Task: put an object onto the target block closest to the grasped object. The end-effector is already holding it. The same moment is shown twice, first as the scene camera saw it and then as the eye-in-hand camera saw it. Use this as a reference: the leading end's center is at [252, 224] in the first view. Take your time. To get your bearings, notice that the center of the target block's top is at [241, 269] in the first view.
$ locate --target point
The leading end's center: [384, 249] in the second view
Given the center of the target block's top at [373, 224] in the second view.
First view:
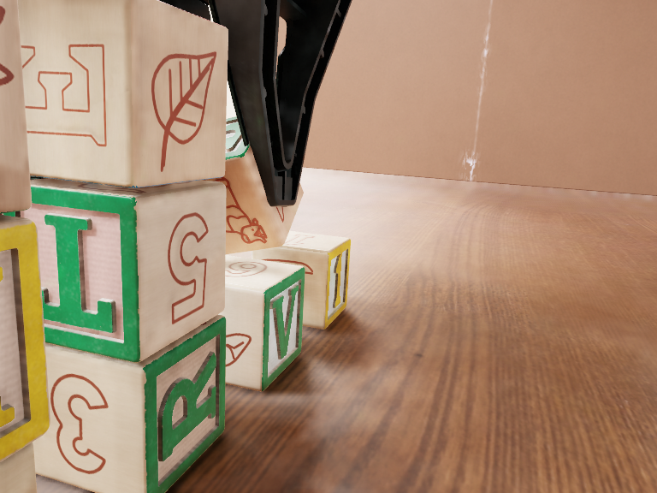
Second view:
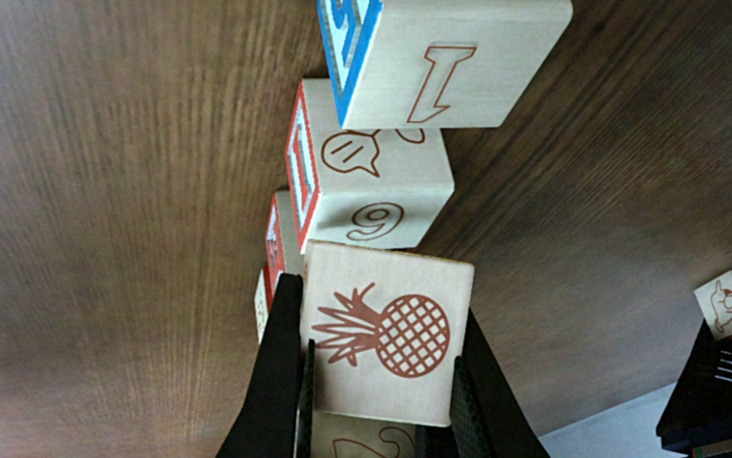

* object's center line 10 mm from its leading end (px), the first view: [239, 198]
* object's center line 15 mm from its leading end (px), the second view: [372, 324]
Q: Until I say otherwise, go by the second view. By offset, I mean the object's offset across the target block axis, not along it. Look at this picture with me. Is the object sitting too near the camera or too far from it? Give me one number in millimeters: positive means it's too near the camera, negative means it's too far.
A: +12.1 mm
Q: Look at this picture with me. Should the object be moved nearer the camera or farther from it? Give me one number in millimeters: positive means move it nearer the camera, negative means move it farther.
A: -12.1 mm
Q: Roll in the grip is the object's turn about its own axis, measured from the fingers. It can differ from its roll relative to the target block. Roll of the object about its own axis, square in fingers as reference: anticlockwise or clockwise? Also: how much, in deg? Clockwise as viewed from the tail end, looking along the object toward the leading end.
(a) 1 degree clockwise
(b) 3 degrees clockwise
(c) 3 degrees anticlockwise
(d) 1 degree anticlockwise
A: c
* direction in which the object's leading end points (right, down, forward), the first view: [0.29, 0.78, 0.56]
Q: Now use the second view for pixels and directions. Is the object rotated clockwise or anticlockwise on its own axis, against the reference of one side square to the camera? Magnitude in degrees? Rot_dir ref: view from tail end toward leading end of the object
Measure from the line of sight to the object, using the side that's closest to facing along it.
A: 9 degrees clockwise
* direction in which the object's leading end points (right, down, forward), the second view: [0.15, -0.99, 0.02]
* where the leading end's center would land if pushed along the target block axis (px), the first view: [251, 260]
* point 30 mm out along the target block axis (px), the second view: [399, 354]
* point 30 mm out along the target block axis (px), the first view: [243, 168]
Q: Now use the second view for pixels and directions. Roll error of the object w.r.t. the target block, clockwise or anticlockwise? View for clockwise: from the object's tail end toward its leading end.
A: anticlockwise
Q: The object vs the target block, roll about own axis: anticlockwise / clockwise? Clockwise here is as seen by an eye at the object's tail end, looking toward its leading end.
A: anticlockwise
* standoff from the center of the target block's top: 11.6 mm
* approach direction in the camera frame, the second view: [-0.17, -0.89, 0.42]
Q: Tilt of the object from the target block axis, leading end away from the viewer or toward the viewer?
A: toward
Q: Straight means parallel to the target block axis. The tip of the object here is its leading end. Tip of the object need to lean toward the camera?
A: No
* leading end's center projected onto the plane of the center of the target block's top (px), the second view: [373, 199]
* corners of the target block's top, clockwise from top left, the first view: [168, 275], [222, 253], [306, 265], [265, 290]
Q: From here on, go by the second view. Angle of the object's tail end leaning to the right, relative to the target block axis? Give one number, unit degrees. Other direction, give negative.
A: -20
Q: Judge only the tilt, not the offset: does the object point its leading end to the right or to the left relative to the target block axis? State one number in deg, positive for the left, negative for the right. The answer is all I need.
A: -20
